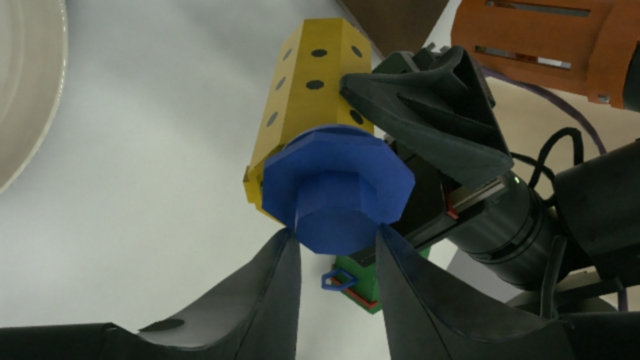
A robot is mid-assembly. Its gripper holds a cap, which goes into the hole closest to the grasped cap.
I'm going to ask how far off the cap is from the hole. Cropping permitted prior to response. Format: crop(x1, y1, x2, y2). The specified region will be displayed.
crop(260, 60, 530, 330)
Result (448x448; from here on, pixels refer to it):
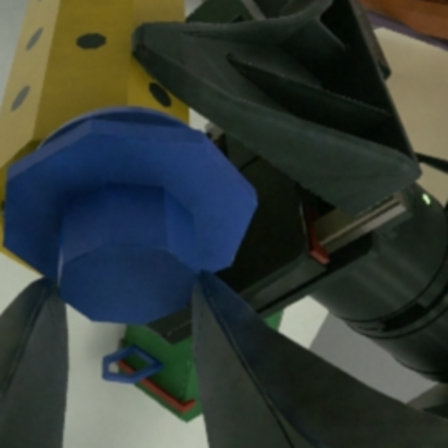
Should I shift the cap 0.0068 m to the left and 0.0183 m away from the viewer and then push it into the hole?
Not yet. Tilt the cap's tail end 4° to the left and 5° toward the viewer, pivoting on its leading end. Then make that move, and guide it straight in.
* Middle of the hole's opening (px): (87, 220)
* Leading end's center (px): (124, 169)
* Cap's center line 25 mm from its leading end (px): (126, 269)
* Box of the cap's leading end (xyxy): [35, 102, 212, 226]
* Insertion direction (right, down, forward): [0.06, -0.68, 0.73]
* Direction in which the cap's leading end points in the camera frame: [0.00, -0.75, 0.67]
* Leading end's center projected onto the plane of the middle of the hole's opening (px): (124, 159)
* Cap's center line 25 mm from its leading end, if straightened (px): (118, 261)
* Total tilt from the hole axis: 6°
